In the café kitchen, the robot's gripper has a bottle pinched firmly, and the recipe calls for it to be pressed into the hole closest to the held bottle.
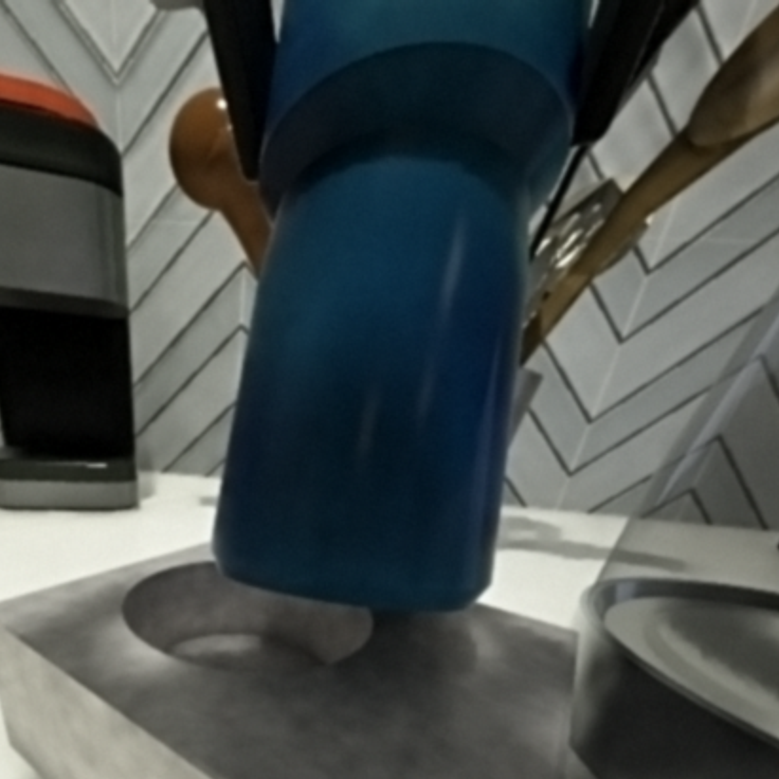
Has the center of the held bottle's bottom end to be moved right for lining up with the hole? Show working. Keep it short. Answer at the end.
Lower end at [338, 581], hole at [248, 602]
Gap along the axis ≈ 11.2 mm
Pushed straight in, it lands at [332, 617]
Its miss has a component of 85.4 px right
Scale that way ≈ 3.41 px/mm
Offset = 85.4 / 3.41 = 25.0 mm
Answer: no

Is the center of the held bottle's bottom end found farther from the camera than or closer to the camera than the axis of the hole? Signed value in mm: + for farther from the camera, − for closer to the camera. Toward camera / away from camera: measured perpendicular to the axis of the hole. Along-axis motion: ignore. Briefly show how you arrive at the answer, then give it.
Lower end at [338, 581], hole at [248, 602]
Gap along the axis ≈ 11.2 mm
Pushed straight in, it lands at [332, 617]
Its miss has a component of 5.2 px closer to the camera
Scale that way ≈ 1.48 px/mm
Offset = 5.2 / 1.48 = 3.5 mm
Answer: -3.5

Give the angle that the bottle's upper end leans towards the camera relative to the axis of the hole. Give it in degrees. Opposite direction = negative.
-14

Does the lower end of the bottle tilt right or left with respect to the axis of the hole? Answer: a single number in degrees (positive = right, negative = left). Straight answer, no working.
0

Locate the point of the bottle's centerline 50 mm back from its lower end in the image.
[368, 385]

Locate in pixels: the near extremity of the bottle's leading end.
[354, 606]

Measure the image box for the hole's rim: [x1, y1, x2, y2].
[121, 560, 372, 673]

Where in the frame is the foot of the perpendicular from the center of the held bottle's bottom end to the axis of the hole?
[250, 567]
